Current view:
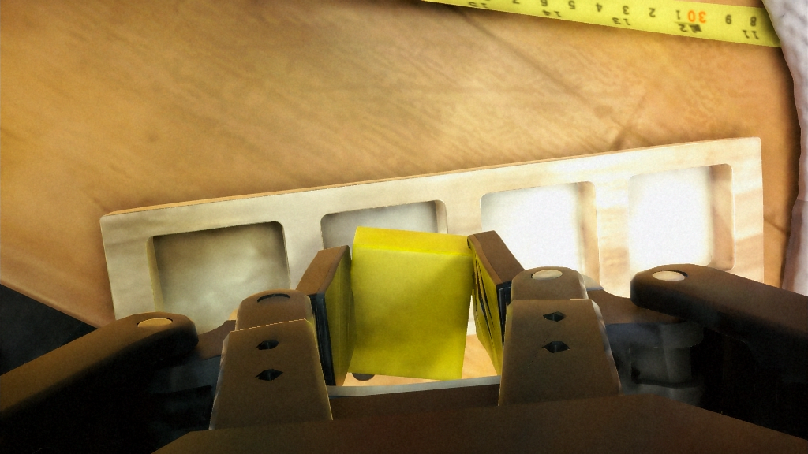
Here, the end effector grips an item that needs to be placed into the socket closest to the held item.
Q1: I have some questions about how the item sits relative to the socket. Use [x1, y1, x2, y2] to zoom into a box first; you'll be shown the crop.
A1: [230, 110, 540, 420]
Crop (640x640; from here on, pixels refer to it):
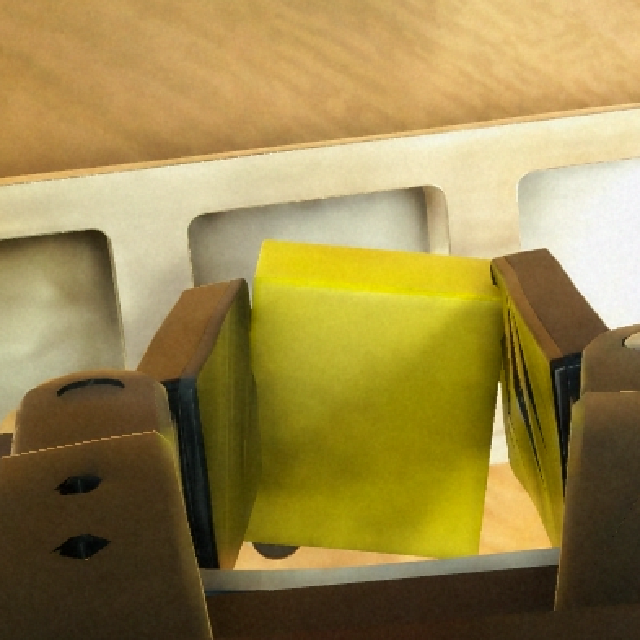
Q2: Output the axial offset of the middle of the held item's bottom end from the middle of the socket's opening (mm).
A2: 39.5
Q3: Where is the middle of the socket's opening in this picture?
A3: (330, 323)
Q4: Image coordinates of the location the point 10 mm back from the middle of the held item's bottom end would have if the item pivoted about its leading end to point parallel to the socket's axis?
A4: (385, 394)
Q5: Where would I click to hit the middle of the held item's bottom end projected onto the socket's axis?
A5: (386, 388)
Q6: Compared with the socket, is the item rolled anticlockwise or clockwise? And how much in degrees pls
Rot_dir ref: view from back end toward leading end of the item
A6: 10.5° clockwise
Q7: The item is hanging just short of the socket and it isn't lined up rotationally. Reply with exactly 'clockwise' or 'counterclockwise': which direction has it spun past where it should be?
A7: clockwise
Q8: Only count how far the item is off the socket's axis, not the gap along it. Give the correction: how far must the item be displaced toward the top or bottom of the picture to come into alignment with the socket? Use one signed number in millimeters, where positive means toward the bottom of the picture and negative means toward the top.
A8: +2.0 mm
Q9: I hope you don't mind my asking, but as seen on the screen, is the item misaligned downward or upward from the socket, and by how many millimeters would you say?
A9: Upward, 2.0 mm
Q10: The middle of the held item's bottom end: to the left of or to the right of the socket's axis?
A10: Left
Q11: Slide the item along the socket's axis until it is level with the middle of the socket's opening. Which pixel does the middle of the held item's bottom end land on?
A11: (315, 310)
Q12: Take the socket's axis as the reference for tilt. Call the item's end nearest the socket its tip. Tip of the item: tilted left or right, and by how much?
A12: Right by 11.0°
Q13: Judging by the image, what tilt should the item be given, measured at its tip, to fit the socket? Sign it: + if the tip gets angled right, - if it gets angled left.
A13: -11.0°
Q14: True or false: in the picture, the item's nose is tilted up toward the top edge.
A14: True
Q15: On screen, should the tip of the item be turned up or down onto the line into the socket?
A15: down
